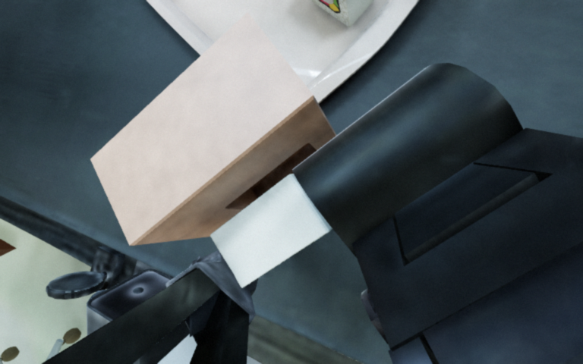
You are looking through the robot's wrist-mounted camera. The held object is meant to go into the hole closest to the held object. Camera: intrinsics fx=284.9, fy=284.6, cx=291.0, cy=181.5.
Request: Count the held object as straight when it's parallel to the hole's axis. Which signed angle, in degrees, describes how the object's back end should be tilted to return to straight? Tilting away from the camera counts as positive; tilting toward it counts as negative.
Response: -7°
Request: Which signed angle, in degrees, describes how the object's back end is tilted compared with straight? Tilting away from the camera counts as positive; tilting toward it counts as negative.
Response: +7°
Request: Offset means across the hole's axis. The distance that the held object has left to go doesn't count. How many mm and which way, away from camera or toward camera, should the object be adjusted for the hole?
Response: 5 mm away from the camera.
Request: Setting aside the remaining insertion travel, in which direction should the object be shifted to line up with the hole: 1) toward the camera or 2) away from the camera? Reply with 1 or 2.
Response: 2
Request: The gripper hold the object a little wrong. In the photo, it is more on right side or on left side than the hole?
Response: Left side
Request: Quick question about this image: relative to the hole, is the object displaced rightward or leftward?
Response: It's displaced leftward.
